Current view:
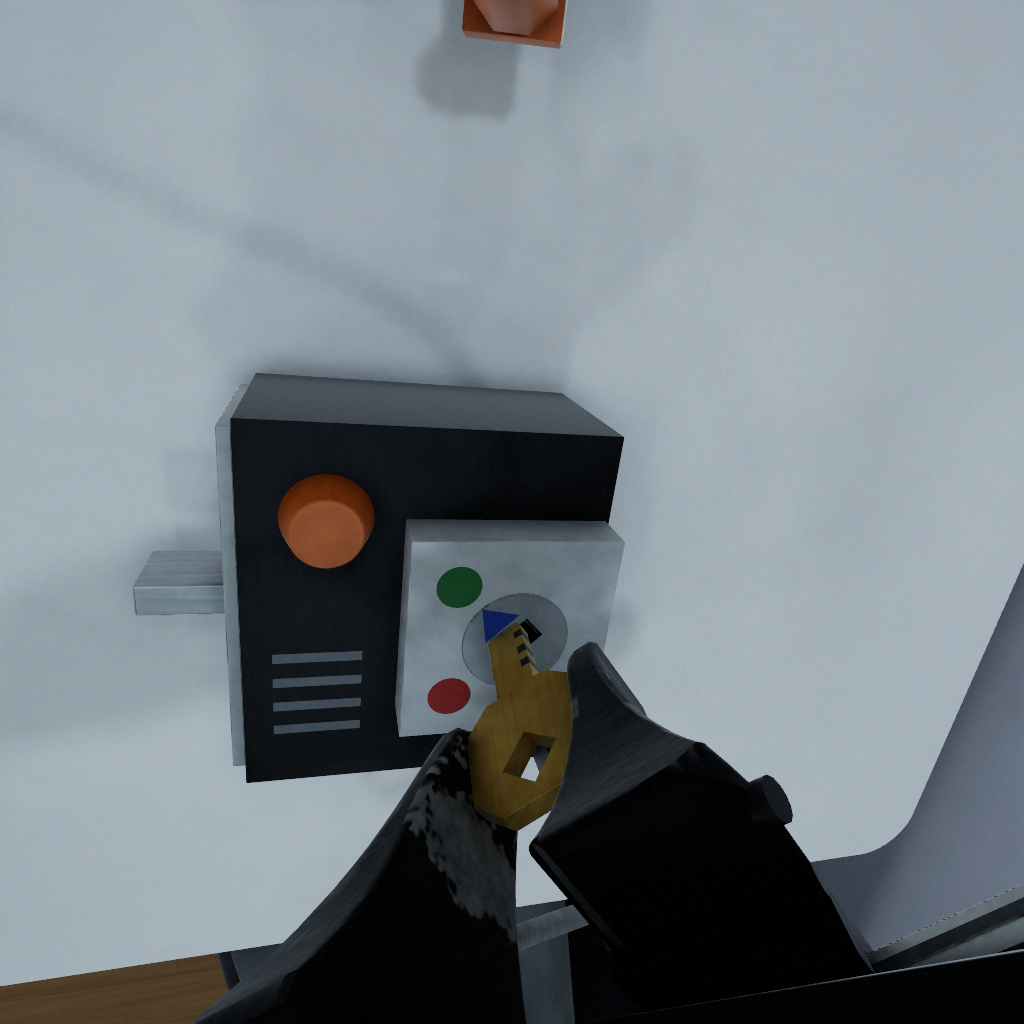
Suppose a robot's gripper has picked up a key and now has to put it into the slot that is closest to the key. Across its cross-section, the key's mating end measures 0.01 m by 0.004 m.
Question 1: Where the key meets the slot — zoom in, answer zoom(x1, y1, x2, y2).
zoom(380, 550, 570, 740)
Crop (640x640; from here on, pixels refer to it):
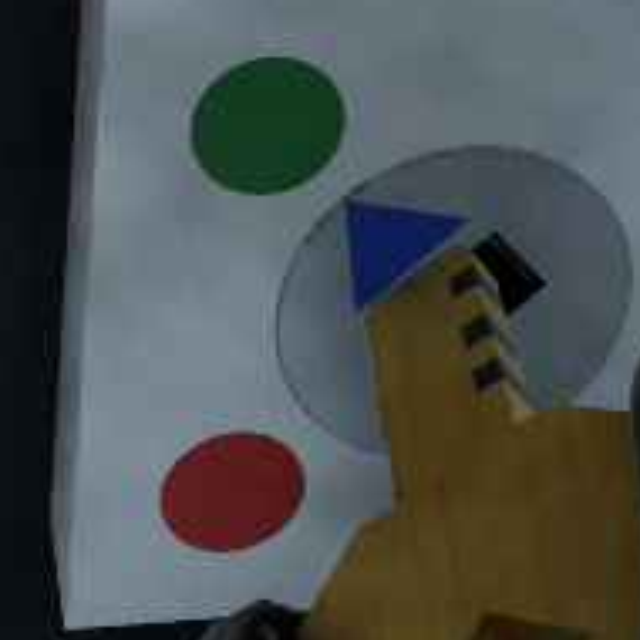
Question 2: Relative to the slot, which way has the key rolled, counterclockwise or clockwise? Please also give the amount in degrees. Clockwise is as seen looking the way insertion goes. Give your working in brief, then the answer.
Across its leading end, its midline runs from (375, 309) to (471, 246)
Matched to the slot, that would run from (377, 311) to (469, 244)
So it's rolled about 3° clockwise
Final answer: clockwise, 3 degrees
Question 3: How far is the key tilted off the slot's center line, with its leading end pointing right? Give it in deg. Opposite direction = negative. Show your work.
Leading end at (423, 278)
30 mm back along its center line: (487, 549)
If it were straight, that would be at (532, 533)
The difference has a component of 48.2 px left
At about 15.6 px/mm, that's 48.2 / 15.6 = 3.1 mm
Its tail end leans asin(3.1 / 30) = 6° that way, so its leading end points right
Final answer: 6
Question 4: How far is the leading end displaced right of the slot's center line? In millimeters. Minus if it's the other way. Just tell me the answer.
-1.5
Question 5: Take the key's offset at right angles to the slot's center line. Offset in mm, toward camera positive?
8.8 mm
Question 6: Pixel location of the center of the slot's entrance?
(457, 309)
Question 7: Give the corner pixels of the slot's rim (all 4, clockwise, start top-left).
(378, 335), (492, 240), (536, 284), (423, 377)
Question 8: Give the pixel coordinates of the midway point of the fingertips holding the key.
(552, 612)
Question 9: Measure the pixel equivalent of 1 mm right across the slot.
12.4
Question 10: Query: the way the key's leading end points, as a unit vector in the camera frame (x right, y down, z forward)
[-0.15, -0.42, 0.90]
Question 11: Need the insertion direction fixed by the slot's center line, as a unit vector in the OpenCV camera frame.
[-0.24, -0.38, 0.89]
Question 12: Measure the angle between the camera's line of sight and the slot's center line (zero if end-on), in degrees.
37 degrees
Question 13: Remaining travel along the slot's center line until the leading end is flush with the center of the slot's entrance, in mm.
6.2 mm
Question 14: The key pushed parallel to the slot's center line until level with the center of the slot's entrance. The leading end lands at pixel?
(405, 234)
